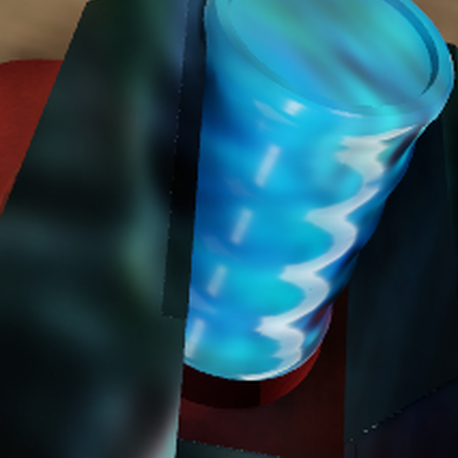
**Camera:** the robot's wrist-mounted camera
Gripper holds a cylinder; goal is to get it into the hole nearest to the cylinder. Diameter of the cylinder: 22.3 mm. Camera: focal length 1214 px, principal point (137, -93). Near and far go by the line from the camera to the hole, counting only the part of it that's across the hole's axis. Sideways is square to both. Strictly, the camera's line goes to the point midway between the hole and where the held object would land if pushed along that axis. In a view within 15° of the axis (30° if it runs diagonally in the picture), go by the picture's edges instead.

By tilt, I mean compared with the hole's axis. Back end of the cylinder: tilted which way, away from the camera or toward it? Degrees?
Away from the camera, 9°

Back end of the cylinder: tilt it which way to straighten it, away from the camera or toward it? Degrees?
Toward the camera, 9°

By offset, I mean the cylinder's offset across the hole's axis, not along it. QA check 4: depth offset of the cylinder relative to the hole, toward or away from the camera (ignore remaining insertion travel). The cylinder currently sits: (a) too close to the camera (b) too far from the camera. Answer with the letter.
a

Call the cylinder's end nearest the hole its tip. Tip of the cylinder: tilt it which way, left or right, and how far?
7° to the left

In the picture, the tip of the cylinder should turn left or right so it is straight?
left
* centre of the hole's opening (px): (214, 290)
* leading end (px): (221, 287)
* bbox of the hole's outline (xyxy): [100, 187, 325, 408]
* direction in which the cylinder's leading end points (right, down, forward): [-0.24, 0.81, 0.54]
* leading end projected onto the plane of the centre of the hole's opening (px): (208, 306)
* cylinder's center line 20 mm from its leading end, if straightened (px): (289, 184)
